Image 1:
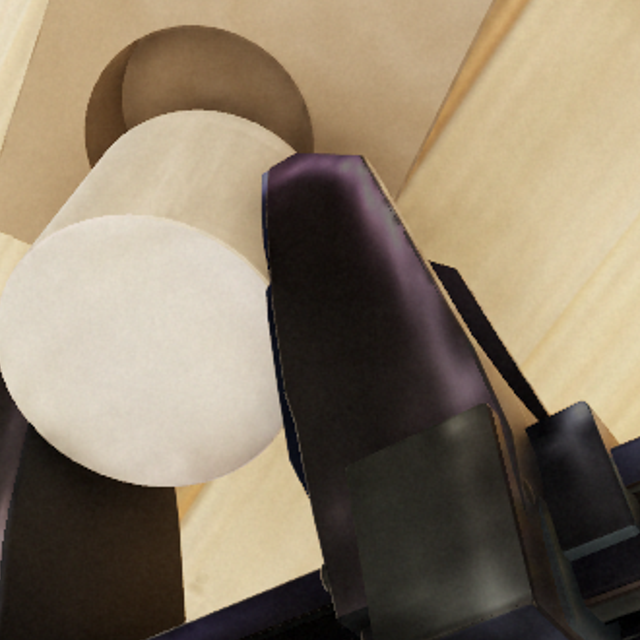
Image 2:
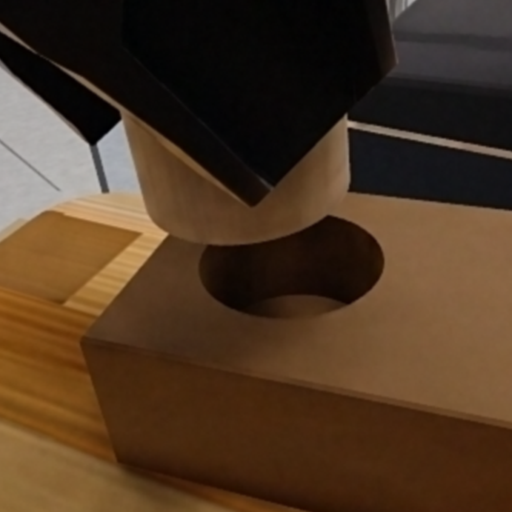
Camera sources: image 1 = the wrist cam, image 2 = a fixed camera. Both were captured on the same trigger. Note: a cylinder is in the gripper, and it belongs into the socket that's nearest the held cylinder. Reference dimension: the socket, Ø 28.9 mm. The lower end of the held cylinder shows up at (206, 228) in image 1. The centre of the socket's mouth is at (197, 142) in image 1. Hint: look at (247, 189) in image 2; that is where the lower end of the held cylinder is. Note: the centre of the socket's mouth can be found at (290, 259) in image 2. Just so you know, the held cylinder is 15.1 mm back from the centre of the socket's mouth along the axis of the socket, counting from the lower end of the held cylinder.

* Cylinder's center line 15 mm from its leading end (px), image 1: (178, 287)
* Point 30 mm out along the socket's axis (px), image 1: (136, 226)
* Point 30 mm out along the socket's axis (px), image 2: (279, 67)
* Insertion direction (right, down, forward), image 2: [0.06, 0.78, 0.62]
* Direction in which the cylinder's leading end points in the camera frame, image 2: [0.11, 0.77, 0.63]
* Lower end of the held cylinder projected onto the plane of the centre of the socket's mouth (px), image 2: (256, 277)
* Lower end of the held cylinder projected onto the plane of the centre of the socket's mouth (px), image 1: (230, 186)
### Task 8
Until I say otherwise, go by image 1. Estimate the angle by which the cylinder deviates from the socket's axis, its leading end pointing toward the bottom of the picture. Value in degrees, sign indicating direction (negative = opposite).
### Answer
-3
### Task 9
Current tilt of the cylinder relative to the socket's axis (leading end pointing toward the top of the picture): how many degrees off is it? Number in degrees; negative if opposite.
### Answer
+3
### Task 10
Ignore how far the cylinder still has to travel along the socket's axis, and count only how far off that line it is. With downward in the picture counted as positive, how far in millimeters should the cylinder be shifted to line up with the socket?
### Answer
-6 mm
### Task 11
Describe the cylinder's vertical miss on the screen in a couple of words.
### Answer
Too far down
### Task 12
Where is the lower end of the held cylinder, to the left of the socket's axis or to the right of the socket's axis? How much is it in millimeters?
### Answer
Right, 4 mm
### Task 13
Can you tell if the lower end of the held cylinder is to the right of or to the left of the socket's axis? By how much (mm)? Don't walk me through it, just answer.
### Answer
Right, 4 mm
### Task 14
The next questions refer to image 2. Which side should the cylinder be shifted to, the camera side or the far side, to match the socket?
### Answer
The far side, 4 mm.
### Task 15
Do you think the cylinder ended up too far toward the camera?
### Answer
Yes
